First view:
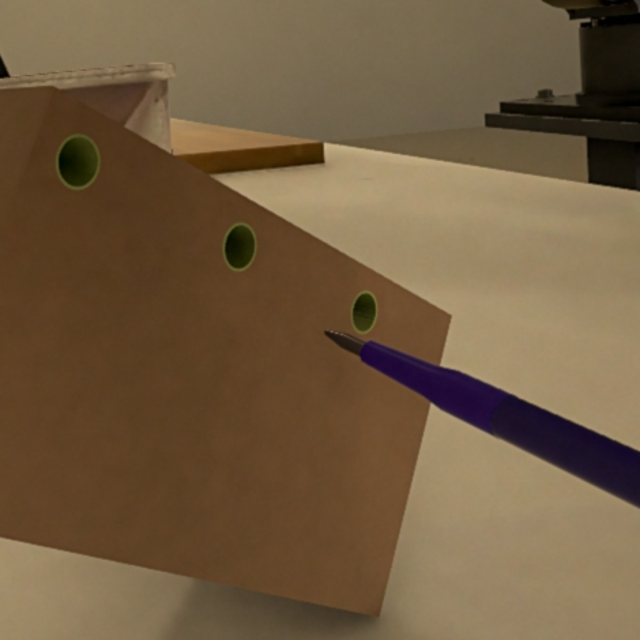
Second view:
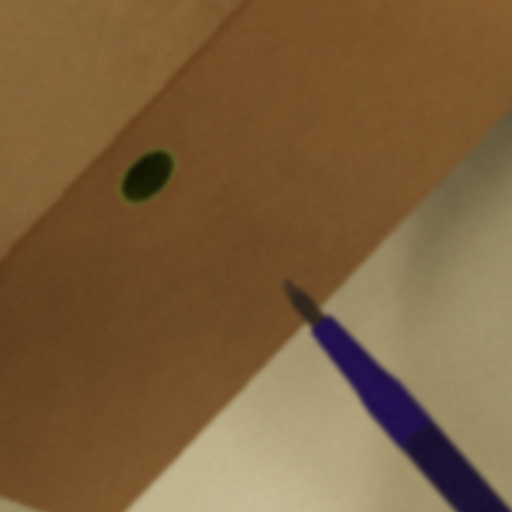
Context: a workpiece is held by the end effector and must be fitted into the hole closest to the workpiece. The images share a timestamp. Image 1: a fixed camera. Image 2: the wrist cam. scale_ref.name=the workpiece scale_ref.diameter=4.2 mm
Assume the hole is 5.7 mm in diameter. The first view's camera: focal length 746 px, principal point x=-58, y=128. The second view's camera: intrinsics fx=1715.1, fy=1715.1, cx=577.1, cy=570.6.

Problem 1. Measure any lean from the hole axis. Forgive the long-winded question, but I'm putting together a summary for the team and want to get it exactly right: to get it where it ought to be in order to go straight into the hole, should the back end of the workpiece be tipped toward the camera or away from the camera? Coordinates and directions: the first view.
Away
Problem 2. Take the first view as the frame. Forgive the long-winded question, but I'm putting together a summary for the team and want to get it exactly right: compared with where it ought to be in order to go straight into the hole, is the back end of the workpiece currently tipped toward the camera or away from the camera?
Toward
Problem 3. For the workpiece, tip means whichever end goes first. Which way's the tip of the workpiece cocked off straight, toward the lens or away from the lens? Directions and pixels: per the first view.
Away
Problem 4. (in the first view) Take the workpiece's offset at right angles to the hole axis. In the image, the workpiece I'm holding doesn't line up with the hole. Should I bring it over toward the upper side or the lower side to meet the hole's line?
upper
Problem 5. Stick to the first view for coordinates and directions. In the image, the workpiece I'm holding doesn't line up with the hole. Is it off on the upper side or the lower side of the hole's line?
lower
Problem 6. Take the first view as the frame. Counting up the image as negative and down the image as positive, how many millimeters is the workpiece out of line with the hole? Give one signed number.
+8 mm
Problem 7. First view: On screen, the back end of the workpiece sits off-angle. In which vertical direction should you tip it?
Up
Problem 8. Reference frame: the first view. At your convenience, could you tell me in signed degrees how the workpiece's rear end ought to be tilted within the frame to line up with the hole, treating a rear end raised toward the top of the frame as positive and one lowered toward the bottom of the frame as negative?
+9°
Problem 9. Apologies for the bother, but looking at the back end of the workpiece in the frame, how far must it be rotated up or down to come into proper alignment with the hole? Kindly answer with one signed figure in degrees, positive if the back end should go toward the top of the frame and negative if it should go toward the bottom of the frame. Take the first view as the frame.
+9°
